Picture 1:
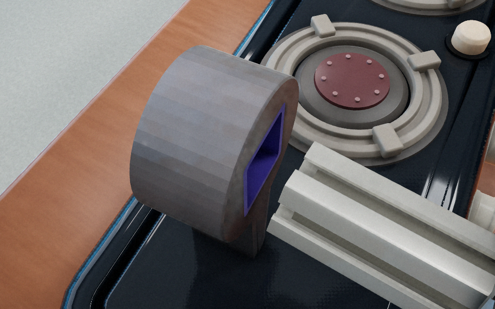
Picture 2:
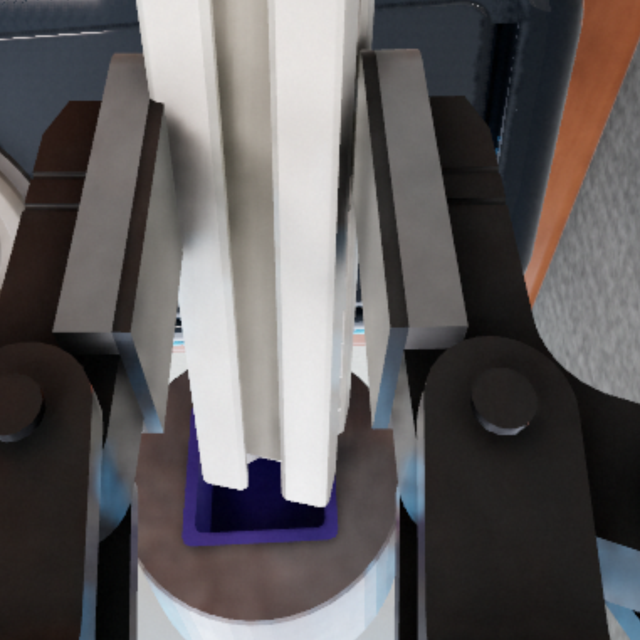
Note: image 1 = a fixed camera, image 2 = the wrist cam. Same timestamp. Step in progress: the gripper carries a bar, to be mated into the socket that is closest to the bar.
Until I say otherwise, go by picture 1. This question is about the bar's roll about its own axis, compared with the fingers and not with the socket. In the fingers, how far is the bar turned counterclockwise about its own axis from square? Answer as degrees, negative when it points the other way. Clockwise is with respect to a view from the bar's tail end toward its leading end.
-13
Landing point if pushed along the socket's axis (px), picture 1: (258, 172)
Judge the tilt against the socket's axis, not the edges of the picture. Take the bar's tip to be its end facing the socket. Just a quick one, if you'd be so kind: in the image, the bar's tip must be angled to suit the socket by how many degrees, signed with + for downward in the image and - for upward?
+6°
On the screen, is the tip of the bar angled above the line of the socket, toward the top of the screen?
Yes
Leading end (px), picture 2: (278, 437)
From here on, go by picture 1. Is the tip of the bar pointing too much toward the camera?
Yes
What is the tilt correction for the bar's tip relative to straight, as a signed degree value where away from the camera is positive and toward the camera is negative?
+3°
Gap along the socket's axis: 10.2 mm
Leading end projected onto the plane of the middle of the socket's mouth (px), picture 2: (283, 464)
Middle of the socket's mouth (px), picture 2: (260, 466)
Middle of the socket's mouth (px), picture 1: (264, 161)
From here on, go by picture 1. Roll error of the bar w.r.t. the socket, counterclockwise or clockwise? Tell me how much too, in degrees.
Clockwise, 14°
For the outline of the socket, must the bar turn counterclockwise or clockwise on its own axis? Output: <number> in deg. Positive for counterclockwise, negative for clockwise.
+14
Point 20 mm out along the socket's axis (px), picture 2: (248, 412)
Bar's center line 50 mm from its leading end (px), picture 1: (458, 277)
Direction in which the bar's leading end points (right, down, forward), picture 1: [-0.86, -0.47, 0.20]
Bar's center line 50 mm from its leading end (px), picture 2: (272, 225)
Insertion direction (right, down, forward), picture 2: [0.07, 0.70, 0.71]
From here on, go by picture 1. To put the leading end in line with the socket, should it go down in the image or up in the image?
Up
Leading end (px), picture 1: (290, 186)
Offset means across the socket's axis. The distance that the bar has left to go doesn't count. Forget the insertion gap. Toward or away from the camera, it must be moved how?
Away from the camera
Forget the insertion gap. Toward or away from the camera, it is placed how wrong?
Too much toward the camera
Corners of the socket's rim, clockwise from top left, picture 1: (282, 110), (278, 154), (247, 210), (246, 169)
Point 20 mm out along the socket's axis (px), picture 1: (328, 187)
